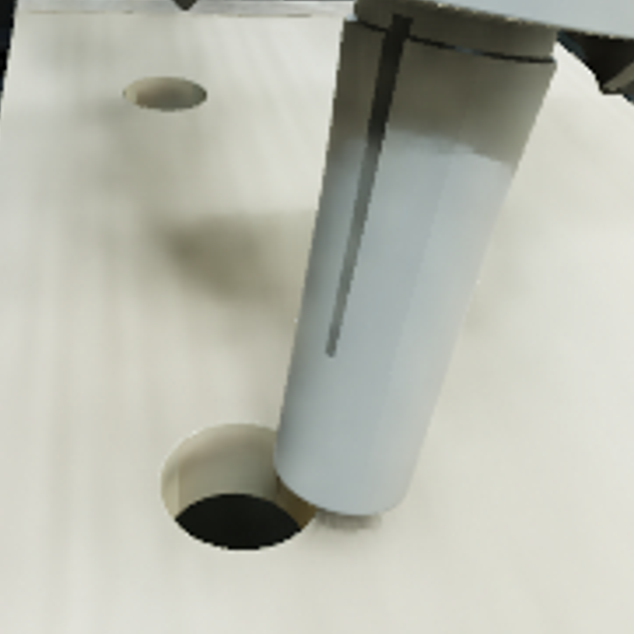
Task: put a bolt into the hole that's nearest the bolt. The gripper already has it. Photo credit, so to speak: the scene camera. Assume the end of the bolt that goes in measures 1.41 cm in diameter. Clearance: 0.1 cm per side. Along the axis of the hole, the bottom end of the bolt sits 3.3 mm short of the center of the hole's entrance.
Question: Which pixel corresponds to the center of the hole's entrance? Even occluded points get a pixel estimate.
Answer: (241, 481)

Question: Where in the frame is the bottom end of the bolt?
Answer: (340, 471)

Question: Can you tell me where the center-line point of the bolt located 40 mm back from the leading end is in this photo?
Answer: (441, 69)

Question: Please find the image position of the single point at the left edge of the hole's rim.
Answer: (161, 469)

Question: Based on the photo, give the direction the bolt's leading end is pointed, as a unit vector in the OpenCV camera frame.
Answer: [-0.18, 0.91, 0.38]

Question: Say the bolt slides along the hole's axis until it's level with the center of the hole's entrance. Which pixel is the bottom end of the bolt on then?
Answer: (336, 492)

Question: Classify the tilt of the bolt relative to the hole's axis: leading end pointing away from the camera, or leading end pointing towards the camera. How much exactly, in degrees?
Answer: Towards, 12.3 deg

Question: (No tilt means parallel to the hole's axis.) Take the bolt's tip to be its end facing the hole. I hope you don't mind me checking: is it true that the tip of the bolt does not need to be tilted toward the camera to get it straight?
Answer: Yes

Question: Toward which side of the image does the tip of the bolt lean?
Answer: Left

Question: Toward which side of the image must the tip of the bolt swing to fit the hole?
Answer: Right
